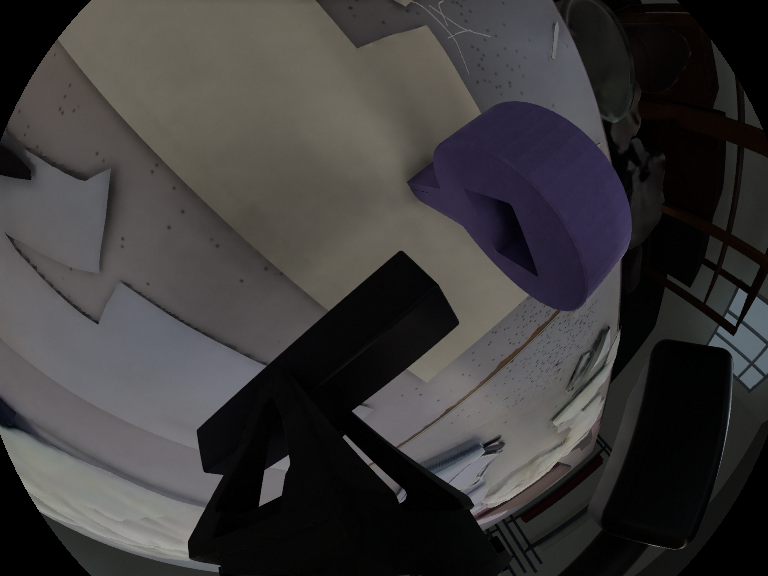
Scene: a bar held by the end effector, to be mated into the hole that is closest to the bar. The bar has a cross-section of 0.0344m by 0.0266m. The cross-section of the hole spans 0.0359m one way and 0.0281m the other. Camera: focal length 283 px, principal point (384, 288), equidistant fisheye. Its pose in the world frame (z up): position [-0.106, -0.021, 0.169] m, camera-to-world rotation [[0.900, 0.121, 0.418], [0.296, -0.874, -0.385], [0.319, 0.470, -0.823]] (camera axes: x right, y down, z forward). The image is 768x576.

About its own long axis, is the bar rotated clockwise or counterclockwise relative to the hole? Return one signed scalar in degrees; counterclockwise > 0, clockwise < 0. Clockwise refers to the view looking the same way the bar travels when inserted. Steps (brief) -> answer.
Across its leading end, its midline runs from (415, 270) to (452, 306)
Matched to the hole, that would run from (419, 275) to (449, 302)
So it's rolled about 15° clockwise
=> -15
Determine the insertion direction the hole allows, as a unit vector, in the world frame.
[0.57, 0.82, 0.00]
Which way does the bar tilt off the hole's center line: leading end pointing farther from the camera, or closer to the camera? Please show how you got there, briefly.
Leading end at (432, 287)
50 mm back along its center line: (344, 362)
If it were straight, that would be at (345, 360)
The difference has a component of 2.1 px closer to the camera
At about 0.77 px/mm, that's 2.1 / 0.77 = 2.7 mm
Its rear end leans asin(2.7 / 50) = 3° that way, so its leading end points farther from the camera
=> Farther
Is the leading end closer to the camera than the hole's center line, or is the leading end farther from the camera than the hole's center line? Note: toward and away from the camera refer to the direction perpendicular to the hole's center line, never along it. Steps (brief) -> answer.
Leading end at (432, 287), hole at (502, 232)
Gap along the axis ≈ 33.6 mm
Pushed straight in, it lands at (490, 237)
Its miss has a component of 12.8 px farther from the camera
Scale that way ≈ 0.81 px/mm
Offset = 12.8 / 0.81 = 15.8 mm
=> Farther
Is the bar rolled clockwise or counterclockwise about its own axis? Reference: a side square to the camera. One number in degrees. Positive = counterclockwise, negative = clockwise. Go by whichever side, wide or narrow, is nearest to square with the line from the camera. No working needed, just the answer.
+36
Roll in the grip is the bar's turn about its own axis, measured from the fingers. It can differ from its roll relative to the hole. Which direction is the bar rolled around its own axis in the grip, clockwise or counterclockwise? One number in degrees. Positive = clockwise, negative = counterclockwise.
+13
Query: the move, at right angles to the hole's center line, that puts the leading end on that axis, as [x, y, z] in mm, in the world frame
[-7.4, 5.2, 13.2]
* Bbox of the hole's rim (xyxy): [462, 188, 539, 278]
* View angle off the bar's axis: 84 deg
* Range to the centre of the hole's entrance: 11.2 cm
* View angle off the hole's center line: 69 deg
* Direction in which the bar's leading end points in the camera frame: [0.76, -0.65, -0.02]
